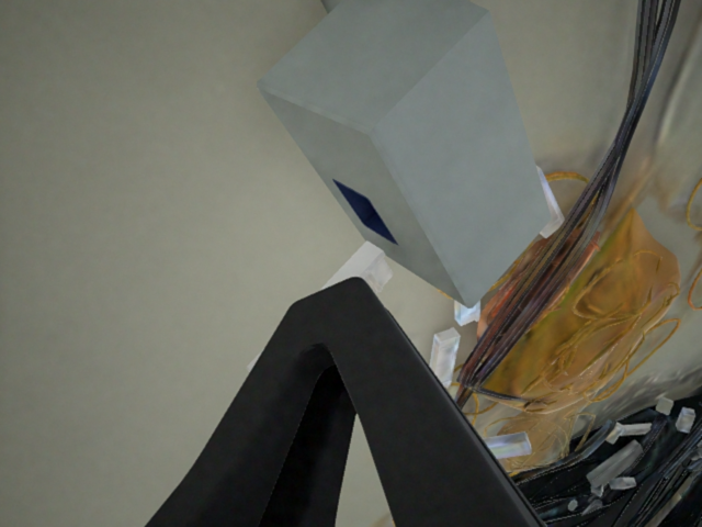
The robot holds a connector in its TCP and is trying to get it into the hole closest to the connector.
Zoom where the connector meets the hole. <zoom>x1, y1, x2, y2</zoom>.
<zoom>300, 140, 500, 340</zoom>
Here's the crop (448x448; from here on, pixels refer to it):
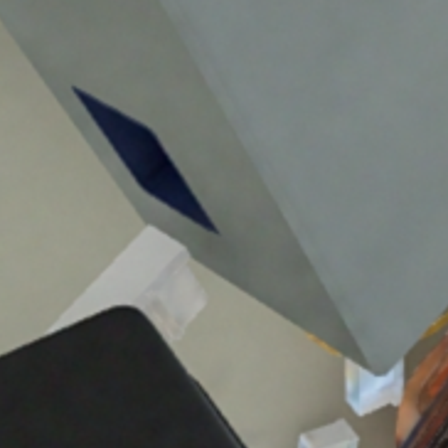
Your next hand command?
Shift the connector 8 mm left and 5 mm towards the camera. Then guide it straight in.
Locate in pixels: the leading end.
(184, 261)
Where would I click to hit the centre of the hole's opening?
(146, 162)
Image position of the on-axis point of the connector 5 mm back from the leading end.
(143, 305)
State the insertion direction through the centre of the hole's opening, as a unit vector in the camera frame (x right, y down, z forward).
[0.68, -0.72, 0.15]
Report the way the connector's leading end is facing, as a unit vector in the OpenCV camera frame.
[0.68, -0.71, 0.17]
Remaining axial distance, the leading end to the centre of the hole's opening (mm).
3 mm
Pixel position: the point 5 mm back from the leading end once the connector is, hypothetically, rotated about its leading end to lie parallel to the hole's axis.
(143, 305)
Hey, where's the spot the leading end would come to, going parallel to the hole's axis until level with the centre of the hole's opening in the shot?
(205, 238)
